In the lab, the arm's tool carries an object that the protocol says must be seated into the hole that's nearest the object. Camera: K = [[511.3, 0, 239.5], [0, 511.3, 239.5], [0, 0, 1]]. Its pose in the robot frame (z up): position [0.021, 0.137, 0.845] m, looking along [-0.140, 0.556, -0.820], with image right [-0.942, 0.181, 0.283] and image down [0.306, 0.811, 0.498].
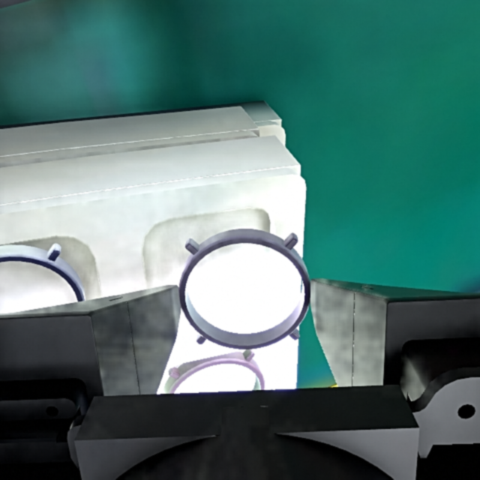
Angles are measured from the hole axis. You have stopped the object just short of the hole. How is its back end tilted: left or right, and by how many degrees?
Left, 13.6°
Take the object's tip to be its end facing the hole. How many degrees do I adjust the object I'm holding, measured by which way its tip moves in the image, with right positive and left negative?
-13.6°
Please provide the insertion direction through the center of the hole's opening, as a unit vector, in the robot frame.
[0.00, 0.00, -1.00]
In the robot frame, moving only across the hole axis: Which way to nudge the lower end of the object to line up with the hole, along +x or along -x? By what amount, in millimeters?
+x, 9.0 mm
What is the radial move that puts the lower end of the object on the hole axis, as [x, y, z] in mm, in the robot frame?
[9.0, 0.1, 0.0]
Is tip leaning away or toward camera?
away
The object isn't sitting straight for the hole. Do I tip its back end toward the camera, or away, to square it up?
Away
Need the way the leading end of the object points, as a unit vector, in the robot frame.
[-0.26, 0.16, -0.95]
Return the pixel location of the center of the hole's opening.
[212, 273]
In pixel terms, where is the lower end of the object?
[244, 286]
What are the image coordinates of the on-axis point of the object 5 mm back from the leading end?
[244, 293]
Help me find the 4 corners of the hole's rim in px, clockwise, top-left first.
[137, 222], [277, 202], [273, 314], [152, 338]
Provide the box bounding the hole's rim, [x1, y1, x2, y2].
[137, 202, 277, 338]
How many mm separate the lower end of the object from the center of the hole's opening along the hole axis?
13.4 mm
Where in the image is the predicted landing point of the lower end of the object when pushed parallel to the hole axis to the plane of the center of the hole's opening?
[234, 266]
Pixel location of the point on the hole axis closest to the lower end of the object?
[221, 294]
